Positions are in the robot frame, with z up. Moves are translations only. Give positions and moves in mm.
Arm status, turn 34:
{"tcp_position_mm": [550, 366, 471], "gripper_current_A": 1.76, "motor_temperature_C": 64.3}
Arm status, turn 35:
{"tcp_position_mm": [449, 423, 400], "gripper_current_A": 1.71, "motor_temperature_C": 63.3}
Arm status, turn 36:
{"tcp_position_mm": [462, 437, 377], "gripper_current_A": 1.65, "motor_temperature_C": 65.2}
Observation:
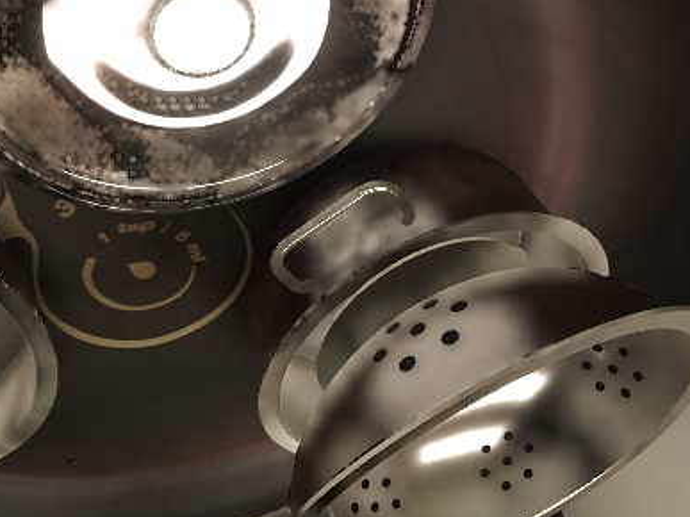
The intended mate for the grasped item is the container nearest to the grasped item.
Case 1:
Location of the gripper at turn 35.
[449, 423, 400]
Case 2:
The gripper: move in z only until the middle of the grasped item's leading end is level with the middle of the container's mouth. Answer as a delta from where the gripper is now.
[0, 0, -1]
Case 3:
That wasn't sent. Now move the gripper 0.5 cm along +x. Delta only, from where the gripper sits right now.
[5, 0, 0]
